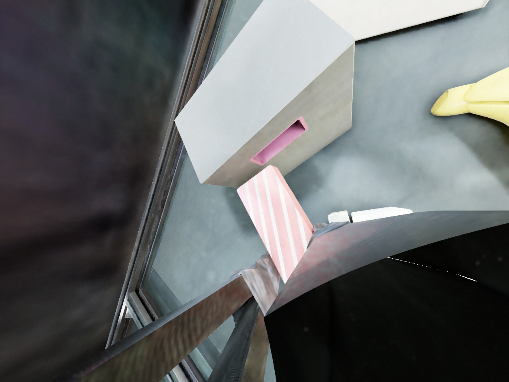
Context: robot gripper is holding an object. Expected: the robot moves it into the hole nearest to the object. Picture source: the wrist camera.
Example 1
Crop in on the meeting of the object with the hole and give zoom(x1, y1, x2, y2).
zoom(170, 100, 380, 310)
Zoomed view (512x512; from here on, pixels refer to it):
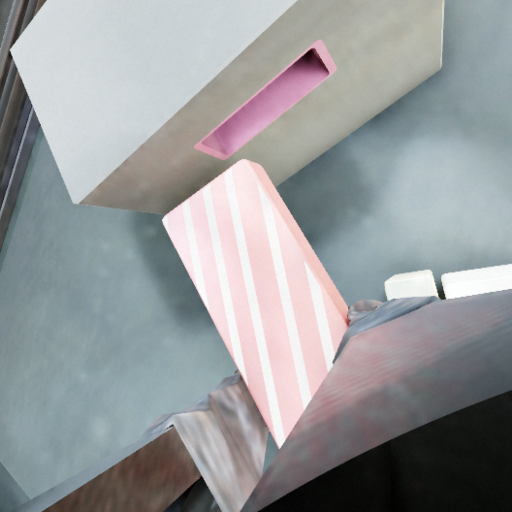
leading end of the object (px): x=208, y=190
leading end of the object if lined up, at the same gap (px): x=283, y=135
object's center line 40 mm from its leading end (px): x=300, y=352
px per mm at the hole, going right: 4.7
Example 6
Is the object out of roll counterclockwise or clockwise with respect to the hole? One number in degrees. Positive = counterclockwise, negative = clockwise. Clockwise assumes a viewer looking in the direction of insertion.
-1
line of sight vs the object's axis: 73°
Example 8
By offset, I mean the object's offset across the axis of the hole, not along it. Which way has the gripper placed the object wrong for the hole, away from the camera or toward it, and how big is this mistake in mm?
Away from the camera, 4 mm.
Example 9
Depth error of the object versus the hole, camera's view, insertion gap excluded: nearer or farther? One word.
farther
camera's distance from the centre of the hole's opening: 8.9 cm
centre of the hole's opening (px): x=265, y=108
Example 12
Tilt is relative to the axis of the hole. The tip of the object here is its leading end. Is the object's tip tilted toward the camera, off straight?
Yes.
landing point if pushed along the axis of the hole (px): x=194, y=164
